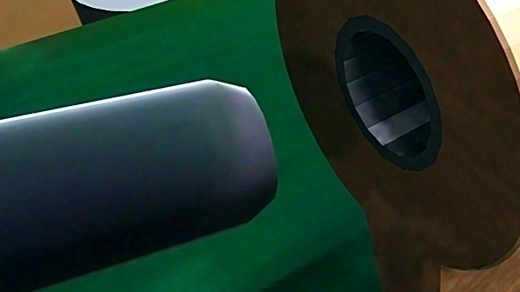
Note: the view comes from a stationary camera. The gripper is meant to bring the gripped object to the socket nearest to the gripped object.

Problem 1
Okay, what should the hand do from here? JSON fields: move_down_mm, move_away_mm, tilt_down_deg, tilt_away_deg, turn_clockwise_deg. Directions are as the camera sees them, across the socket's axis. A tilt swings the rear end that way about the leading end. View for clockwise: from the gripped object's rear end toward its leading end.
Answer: {"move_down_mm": 1.7, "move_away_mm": -3.1, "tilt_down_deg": 11, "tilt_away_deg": -3, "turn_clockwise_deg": 0}
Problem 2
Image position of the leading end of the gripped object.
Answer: x=253, y=145
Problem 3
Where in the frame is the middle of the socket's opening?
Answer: x=385, y=95
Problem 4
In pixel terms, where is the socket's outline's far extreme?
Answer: x=355, y=109
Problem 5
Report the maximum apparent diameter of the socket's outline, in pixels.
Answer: 138
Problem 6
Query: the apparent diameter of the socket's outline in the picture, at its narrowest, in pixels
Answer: 70
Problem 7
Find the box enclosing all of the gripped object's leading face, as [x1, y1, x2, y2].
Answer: [229, 83, 279, 208]
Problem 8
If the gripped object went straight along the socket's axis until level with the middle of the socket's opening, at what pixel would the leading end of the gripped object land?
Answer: x=372, y=90
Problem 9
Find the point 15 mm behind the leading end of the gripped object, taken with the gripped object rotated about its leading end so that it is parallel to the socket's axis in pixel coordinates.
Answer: x=151, y=193
